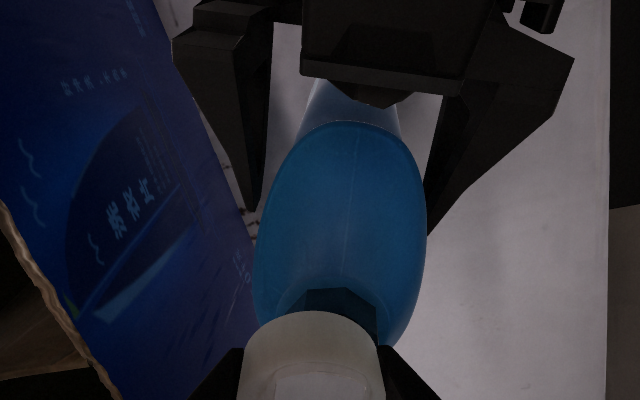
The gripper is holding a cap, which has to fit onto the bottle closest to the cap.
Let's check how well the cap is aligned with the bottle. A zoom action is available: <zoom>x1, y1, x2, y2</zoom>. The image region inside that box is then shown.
<zoom>180, 170, 410, 400</zoom>
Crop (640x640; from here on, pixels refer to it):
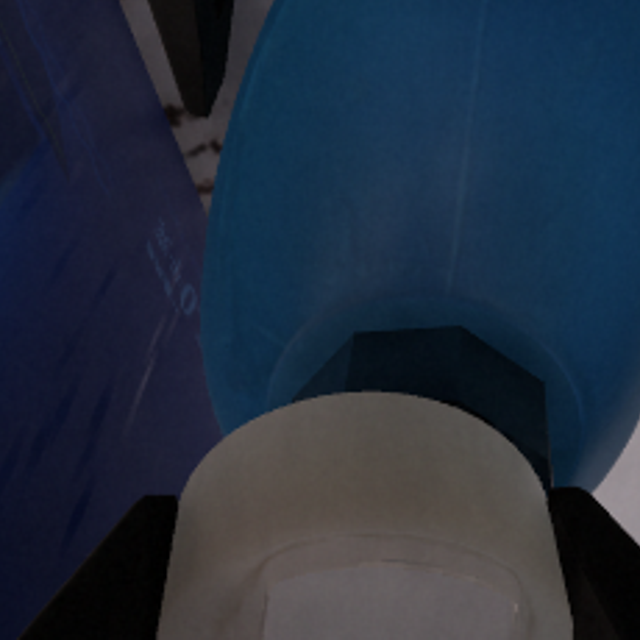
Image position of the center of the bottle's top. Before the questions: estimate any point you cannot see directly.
(418, 510)
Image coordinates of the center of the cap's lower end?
(362, 537)
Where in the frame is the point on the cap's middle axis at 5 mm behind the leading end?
(363, 585)
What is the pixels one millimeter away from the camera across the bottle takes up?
8.3
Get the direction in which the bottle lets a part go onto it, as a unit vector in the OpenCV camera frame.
[0.07, -0.42, 0.90]
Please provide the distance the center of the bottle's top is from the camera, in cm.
12.1 cm
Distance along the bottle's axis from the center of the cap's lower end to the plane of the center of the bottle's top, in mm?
8 mm
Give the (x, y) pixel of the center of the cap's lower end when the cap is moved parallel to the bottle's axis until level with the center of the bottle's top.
(371, 466)
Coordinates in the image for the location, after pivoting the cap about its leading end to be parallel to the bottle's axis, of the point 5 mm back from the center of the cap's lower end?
(357, 583)
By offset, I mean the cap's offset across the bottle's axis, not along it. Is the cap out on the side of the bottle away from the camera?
No
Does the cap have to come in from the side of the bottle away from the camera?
No
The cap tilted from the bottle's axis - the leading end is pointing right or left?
left
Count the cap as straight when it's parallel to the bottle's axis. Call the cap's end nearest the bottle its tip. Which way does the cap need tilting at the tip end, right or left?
Right
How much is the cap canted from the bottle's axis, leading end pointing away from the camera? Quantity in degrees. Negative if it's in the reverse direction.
-1
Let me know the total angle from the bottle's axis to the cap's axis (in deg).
7
